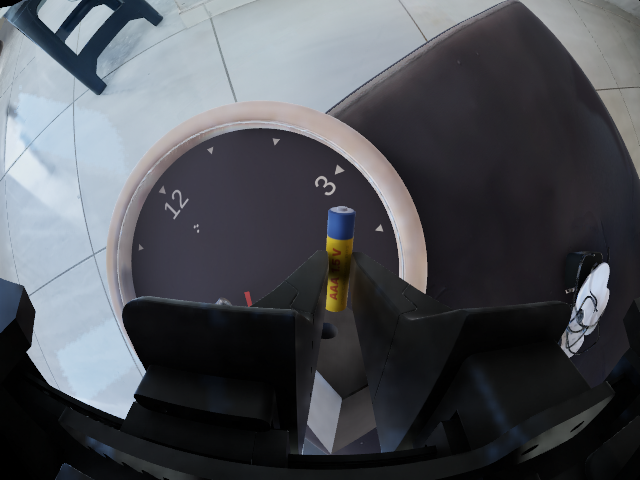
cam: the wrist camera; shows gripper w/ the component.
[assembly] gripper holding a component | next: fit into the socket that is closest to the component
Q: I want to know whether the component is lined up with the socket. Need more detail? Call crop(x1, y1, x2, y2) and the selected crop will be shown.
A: crop(270, 210, 400, 340)
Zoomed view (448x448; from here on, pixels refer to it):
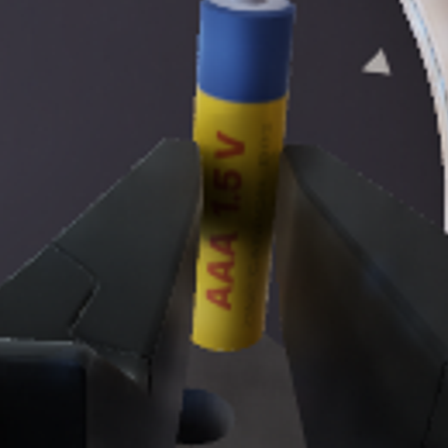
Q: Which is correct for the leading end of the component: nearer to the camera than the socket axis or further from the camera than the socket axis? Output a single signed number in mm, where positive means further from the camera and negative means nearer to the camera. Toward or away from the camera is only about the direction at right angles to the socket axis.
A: 9
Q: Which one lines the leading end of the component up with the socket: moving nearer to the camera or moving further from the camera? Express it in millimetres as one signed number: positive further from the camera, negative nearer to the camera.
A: -9
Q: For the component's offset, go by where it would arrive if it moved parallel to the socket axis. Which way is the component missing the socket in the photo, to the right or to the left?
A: It's missing it to the right.
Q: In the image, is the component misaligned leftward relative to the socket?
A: No
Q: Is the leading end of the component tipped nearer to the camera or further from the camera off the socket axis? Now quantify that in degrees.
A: 0 deg
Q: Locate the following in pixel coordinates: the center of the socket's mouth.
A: x=189, y=415
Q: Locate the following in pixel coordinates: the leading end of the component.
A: x=223, y=331
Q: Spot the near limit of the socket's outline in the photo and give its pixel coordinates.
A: x=186, y=444
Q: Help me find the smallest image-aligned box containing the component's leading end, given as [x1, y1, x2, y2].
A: [182, 308, 263, 355]
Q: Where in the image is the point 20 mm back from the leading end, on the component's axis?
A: x=234, y=191
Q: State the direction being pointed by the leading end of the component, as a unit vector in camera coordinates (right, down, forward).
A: [-0.04, 0.93, 0.37]
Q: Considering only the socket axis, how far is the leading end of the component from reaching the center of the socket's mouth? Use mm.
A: 7 mm
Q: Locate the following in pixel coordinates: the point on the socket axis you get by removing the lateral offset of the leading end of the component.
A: x=193, y=373
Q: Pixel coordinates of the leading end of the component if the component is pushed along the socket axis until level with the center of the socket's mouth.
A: x=219, y=372
